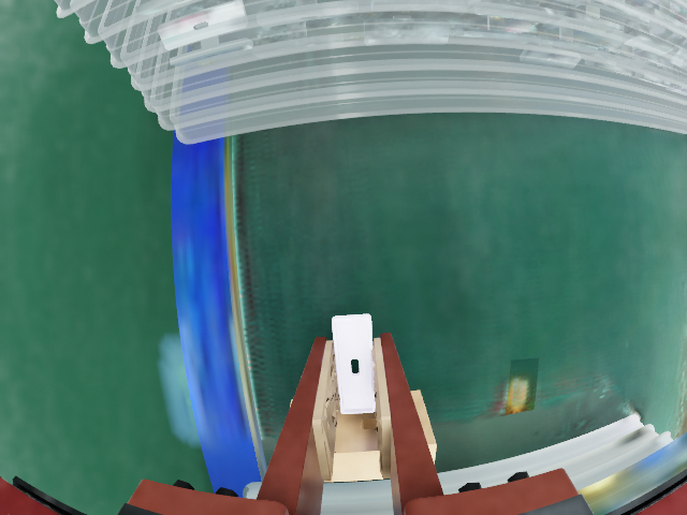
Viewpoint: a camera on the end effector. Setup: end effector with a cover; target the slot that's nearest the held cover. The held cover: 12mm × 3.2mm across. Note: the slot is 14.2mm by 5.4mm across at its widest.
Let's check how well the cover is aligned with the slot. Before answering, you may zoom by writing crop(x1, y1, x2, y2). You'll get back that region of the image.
crop(240, 300, 430, 490)
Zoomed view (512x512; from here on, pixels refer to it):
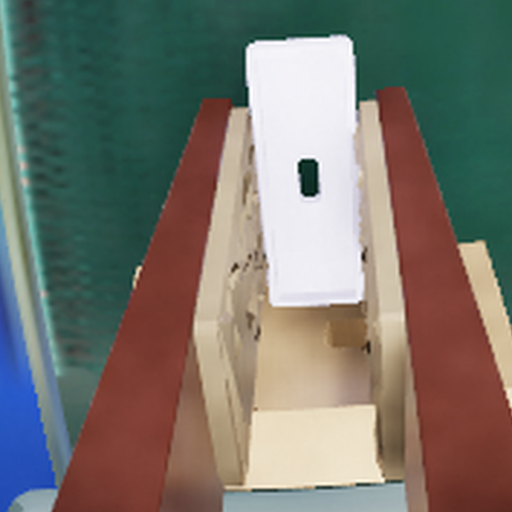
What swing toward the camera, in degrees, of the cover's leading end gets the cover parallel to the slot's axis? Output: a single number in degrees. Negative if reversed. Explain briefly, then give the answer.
Leading end at (317, 298)
30 mm back along its center line: (302, 91)
If it were straight, that would be at (299, 100)
The difference has a component of 10.2 px away from the camera
At about 4.24 px/mm, that's 10.2 / 4.24 = 2.4 mm
Its tail end leans asin(2.4 / 30) = 5° that way, so its leading end points toward the camera
Answer: -5
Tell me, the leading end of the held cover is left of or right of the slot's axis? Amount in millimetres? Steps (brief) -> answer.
Leading end at (317, 298), slot at (379, 330)
Gap along the axis ≈ 7.0 mm
Pushed straight in, it lands at (321, 336)
Its miss has a component of 58.4 px left
Scale that way ≈ 7.56 px/mm
Offset = 58.4 / 7.56 = 7.7 mm
Answer: 7.7 mm left
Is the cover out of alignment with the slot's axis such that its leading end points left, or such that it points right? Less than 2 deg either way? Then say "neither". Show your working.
Leading end at (317, 298)
30 mm back along its center line: (302, 91)
If it were straight, that would be at (299, 100)
The difference has a component of 2.7 px right
At about 8.82 px/mm, that's 2.7 / 8.82 = 0.3 mm
Its tail end leans asin(0.3 / 30) = 1° that way, so its leading end points left
Answer: neither
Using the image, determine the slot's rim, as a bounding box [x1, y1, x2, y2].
[325, 311, 435, 348]
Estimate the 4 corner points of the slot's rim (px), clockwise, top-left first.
(325, 321), (430, 311), (435, 338), (326, 348)
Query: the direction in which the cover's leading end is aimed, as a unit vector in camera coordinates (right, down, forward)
[0.08, 0.98, 0.19]
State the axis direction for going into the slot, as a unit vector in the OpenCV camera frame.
[0.09, 0.96, 0.26]
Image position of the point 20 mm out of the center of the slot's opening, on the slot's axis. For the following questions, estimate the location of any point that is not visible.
(374, 214)
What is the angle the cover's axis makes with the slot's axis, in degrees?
5
